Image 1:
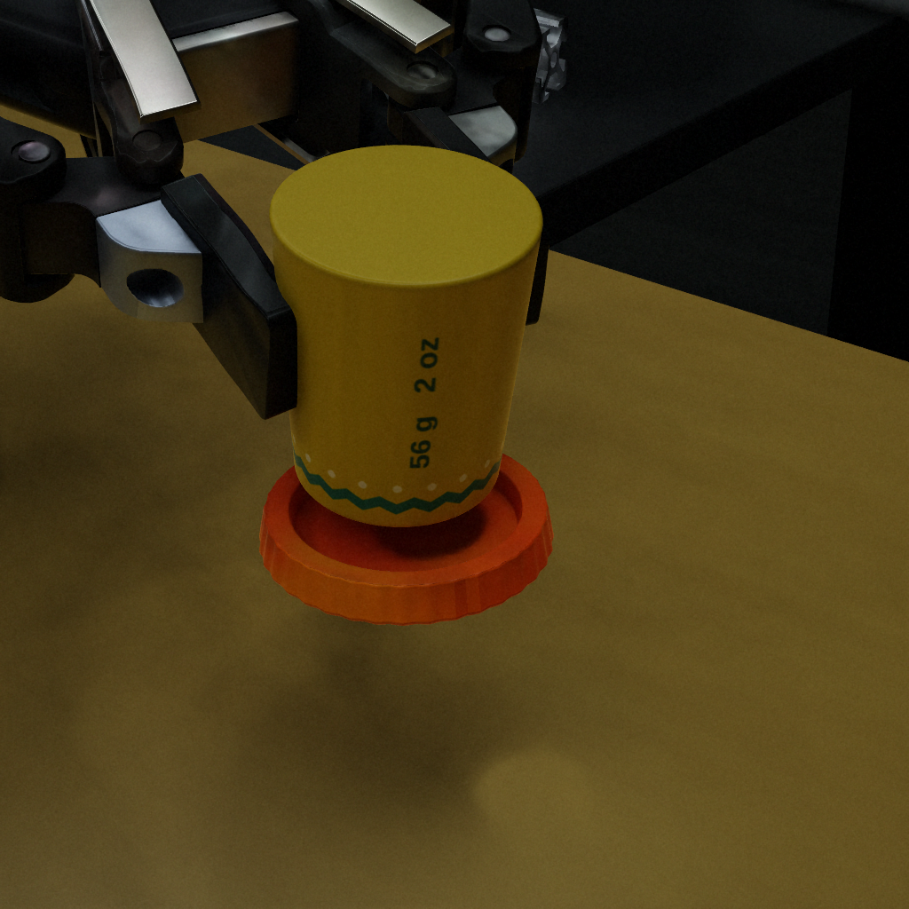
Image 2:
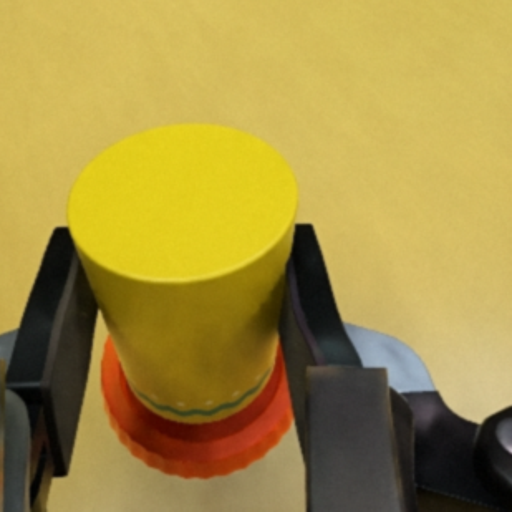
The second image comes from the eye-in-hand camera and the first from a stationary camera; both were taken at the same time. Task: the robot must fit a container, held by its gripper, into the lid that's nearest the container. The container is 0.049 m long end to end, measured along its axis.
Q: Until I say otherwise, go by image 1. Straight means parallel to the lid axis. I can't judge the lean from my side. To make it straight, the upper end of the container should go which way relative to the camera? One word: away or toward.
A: away
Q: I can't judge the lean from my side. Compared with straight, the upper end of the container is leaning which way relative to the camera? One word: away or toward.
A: toward
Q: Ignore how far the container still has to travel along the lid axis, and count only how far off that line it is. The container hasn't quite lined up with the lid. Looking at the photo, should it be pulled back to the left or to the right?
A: It should be pulled back to the right.
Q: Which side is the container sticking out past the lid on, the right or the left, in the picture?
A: left
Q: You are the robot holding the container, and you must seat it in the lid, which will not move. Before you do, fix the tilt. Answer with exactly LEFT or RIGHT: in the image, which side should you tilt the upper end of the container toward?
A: LEFT
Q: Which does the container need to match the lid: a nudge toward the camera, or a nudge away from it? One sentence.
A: It needs a nudge toward the camera.
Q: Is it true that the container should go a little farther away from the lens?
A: No
